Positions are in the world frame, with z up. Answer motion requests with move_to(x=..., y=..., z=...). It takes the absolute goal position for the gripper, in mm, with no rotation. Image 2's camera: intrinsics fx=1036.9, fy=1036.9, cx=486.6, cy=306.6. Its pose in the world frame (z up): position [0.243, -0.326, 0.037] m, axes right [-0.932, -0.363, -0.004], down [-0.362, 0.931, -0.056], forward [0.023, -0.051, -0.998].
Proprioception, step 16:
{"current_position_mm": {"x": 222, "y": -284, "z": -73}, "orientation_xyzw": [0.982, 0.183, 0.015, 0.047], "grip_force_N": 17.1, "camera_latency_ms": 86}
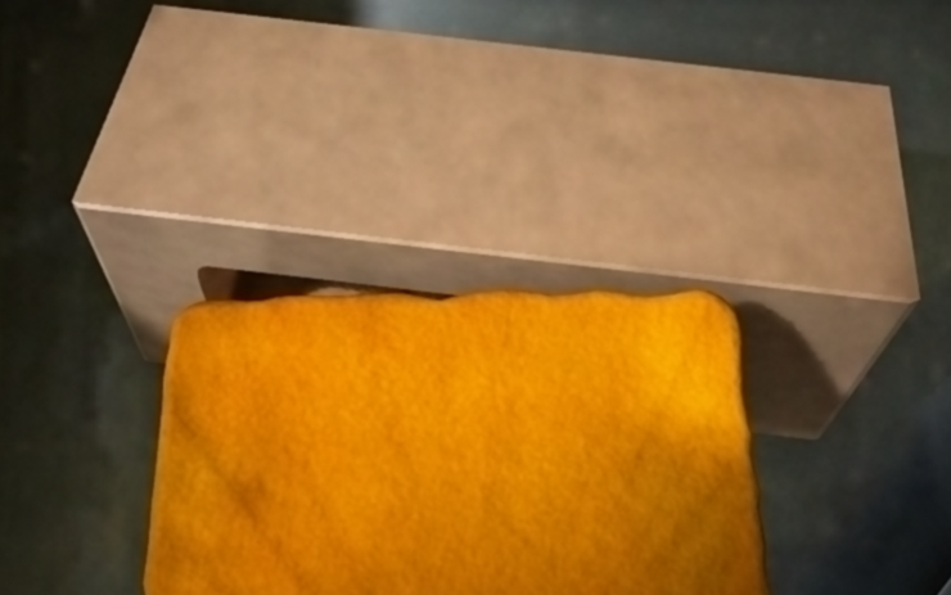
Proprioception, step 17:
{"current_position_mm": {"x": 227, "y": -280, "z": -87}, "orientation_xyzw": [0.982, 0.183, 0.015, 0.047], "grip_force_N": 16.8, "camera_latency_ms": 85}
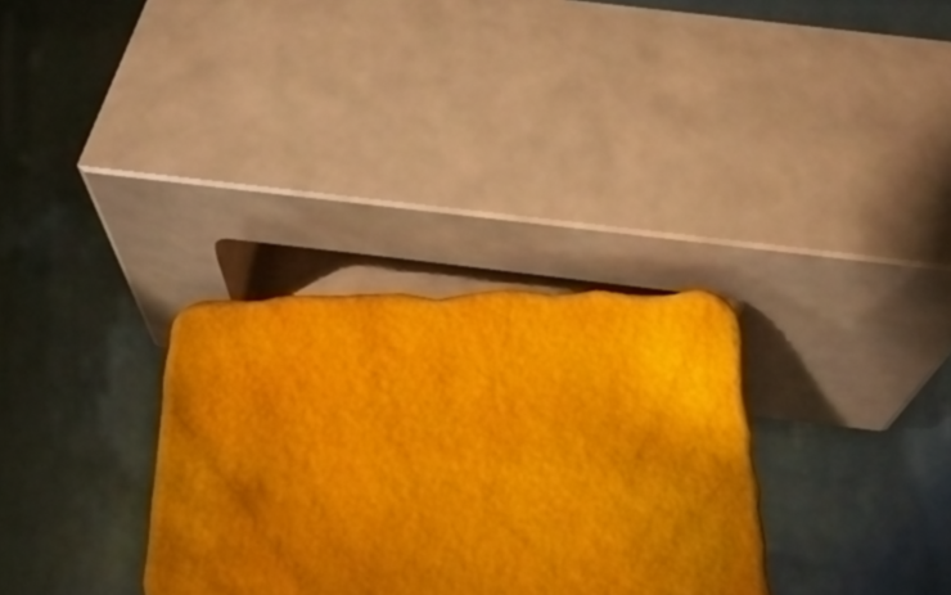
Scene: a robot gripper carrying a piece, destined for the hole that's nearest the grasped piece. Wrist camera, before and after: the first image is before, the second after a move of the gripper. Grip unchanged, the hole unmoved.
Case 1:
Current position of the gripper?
{"x": 227, "y": -280, "z": -87}
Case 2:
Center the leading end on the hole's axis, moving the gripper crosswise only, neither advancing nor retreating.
move_to(x=224, y=-276, z=-95)
